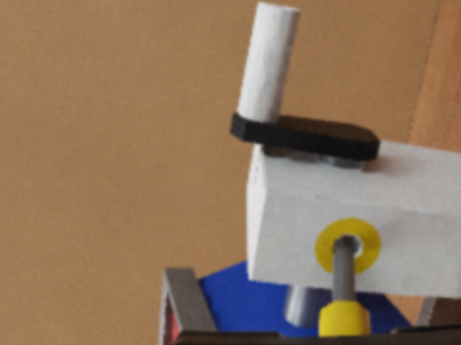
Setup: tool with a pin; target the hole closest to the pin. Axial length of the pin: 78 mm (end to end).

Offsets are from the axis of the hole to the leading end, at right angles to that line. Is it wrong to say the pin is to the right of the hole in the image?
Yes
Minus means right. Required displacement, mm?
-2.0 mm
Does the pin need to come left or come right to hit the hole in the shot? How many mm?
Right, 2.0 mm
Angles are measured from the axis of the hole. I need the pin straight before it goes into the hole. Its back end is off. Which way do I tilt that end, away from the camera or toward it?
Toward the camera.
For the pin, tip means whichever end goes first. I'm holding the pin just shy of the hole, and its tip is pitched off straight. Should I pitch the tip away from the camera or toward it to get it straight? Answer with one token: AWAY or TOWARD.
AWAY
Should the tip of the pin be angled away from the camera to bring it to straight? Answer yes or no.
yes
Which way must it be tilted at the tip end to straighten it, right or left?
left
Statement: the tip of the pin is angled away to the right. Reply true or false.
true
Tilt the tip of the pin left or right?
Left
